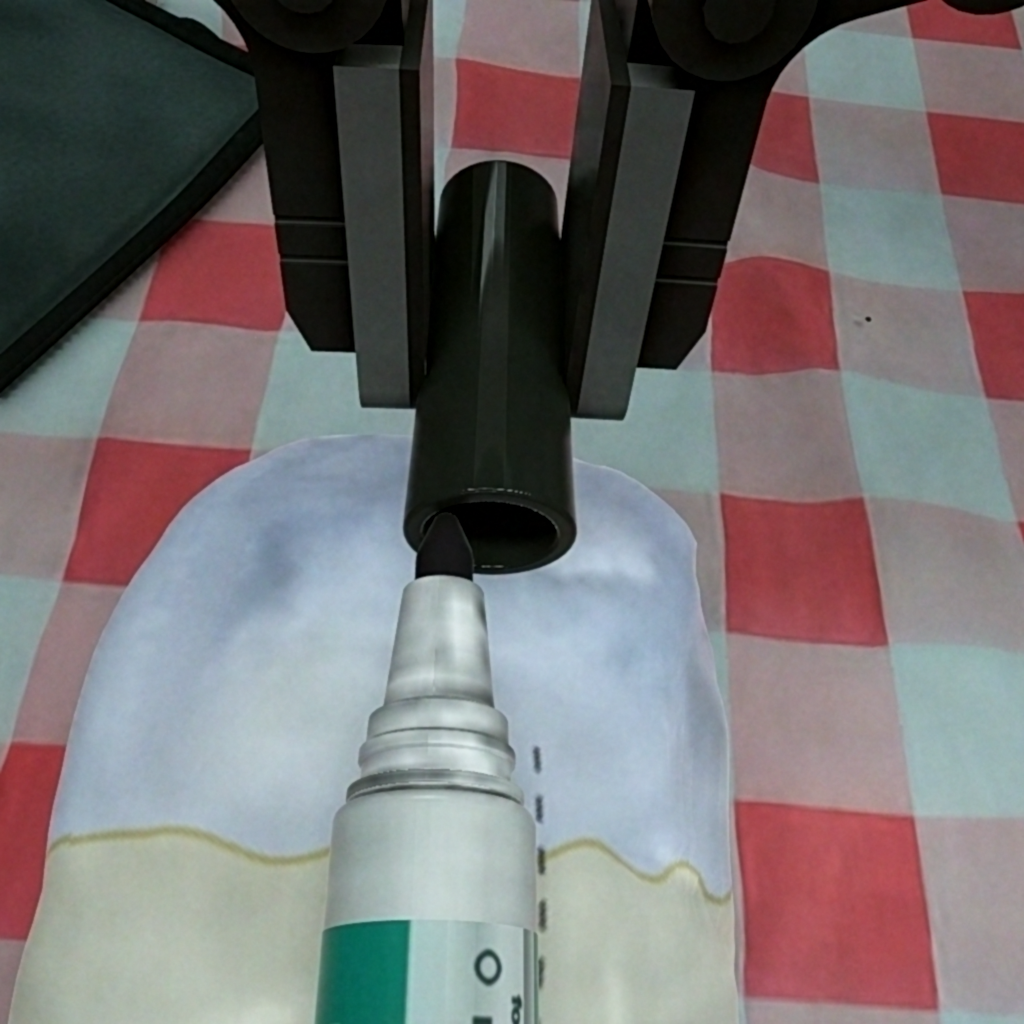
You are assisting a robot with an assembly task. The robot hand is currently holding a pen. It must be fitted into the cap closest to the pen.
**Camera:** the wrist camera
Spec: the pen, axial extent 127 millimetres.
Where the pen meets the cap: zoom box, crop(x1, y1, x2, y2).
crop(210, 400, 630, 820)
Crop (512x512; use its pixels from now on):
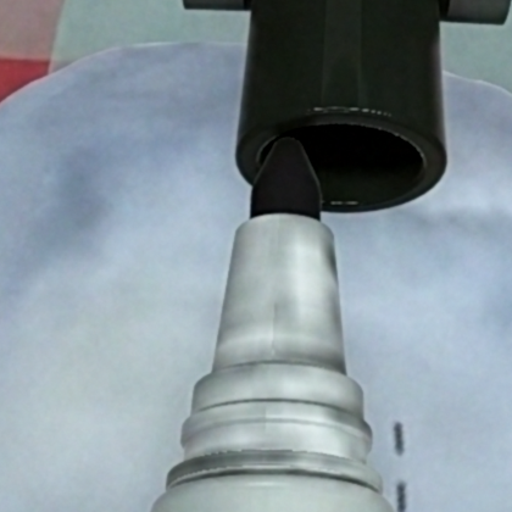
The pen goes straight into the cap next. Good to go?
Not yet. Shift the pen 4.1 mm right and 3.9 mm away from the camera. Then push it straight in.
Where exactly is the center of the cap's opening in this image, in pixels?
(341, 166)
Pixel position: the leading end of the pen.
(288, 142)
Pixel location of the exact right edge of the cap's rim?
(423, 170)
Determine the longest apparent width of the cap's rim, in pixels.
165
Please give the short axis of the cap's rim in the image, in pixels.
79
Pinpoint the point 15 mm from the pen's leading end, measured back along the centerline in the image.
(281, 333)
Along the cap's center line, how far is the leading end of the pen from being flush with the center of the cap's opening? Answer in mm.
0.2 mm
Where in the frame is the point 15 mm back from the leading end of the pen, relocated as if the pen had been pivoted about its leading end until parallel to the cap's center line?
(278, 332)
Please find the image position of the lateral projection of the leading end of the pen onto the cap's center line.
(341, 169)
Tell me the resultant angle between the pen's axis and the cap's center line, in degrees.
1
